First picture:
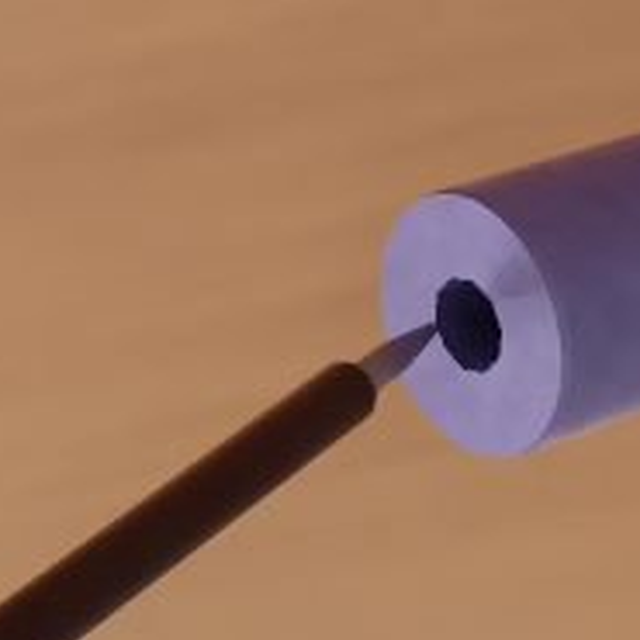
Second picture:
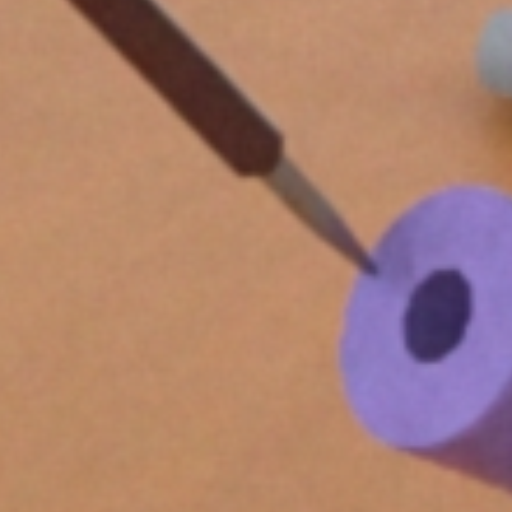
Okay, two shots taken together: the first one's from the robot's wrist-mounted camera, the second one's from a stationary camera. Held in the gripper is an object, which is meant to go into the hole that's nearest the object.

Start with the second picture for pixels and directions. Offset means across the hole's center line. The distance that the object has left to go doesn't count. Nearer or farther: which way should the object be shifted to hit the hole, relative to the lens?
Nearer

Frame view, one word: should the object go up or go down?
down

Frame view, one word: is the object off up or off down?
up

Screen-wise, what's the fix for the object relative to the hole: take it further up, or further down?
Take it further down on the screen.

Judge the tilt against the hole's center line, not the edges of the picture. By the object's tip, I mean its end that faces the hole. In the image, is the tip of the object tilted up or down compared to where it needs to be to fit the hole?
down

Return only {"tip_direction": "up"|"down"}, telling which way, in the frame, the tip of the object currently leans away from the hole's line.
{"tip_direction": "down"}

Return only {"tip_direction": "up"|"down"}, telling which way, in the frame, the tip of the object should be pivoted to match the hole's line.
{"tip_direction": "up"}

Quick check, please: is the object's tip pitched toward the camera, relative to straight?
Yes

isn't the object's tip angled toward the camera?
yes

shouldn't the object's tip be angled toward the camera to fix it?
no
